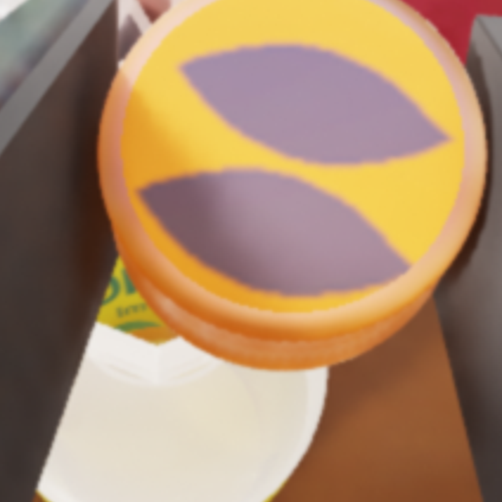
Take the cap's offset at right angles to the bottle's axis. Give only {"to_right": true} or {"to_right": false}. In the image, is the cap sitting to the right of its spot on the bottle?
{"to_right": true}
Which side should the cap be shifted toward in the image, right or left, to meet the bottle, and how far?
Left, 13.4 mm
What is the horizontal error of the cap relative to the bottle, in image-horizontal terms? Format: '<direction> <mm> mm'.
right 13.4 mm
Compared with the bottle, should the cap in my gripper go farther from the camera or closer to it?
It should go farther from the camera.
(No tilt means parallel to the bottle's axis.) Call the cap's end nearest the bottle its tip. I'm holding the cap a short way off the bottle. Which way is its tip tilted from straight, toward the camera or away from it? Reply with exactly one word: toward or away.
away
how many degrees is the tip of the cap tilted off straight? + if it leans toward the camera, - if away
-10°
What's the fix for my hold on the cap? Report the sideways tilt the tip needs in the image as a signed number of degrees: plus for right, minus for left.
-4°
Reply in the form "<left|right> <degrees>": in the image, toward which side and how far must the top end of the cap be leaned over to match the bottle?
right 4
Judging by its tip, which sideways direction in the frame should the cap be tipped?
Left
